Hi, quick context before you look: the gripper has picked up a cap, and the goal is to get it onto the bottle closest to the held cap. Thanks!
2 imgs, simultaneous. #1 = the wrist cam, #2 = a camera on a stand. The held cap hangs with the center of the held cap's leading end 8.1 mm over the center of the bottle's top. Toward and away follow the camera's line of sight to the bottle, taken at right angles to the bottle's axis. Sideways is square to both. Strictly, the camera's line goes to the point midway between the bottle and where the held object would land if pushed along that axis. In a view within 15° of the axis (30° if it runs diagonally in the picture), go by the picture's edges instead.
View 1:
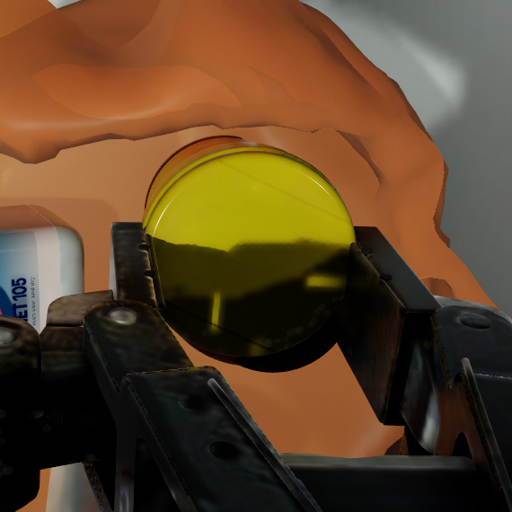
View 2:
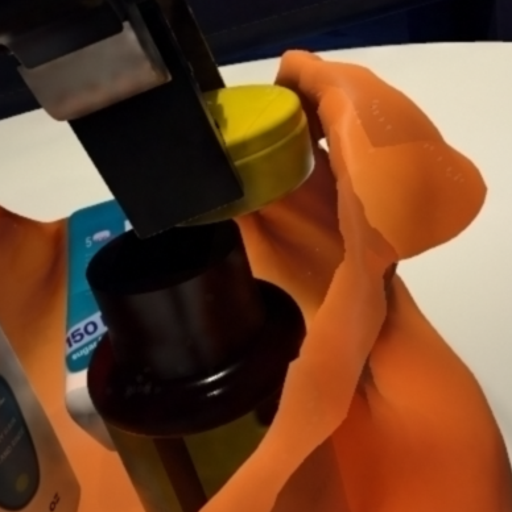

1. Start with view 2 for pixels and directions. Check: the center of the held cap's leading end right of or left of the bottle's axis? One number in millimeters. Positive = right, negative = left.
17
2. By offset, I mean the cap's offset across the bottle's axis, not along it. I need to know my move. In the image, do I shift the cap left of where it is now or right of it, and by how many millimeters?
Left of it, 17 mm
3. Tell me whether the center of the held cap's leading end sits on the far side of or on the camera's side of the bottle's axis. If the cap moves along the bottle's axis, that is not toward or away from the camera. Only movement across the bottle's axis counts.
far side
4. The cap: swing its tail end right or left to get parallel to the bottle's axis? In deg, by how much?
right, 1°
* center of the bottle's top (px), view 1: [275, 302]
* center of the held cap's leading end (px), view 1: [238, 240]
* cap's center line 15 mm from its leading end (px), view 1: [249, 260]
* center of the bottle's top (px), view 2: [164, 249]
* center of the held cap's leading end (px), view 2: [225, 179]
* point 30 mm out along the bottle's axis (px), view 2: [117, 115]
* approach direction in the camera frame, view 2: [0.18, 0.87, 0.47]
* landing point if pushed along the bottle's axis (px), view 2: [234, 211]
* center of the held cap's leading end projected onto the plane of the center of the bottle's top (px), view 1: [232, 231]
